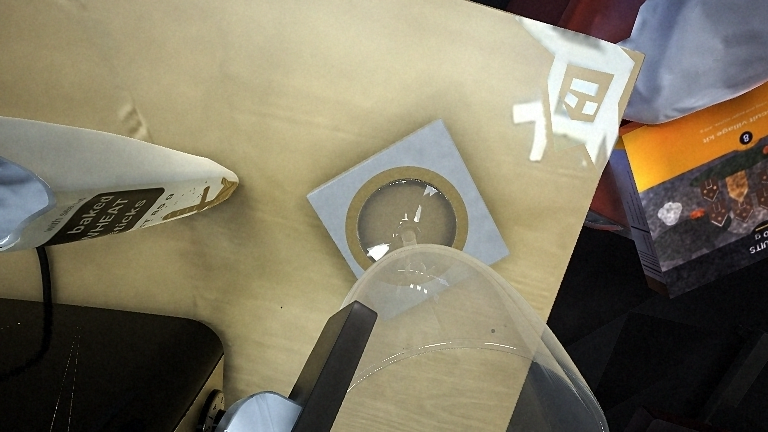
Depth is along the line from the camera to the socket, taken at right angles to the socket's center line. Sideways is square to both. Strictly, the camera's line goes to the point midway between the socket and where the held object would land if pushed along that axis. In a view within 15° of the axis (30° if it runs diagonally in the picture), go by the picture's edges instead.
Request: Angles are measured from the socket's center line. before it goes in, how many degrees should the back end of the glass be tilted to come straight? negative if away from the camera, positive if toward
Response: +2°
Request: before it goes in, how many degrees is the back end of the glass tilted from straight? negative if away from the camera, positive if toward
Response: -2°
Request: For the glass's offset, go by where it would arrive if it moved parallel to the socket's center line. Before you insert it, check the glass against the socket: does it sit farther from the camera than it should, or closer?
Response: Closer
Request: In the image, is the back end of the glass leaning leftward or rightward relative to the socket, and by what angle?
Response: Leftward, 3°
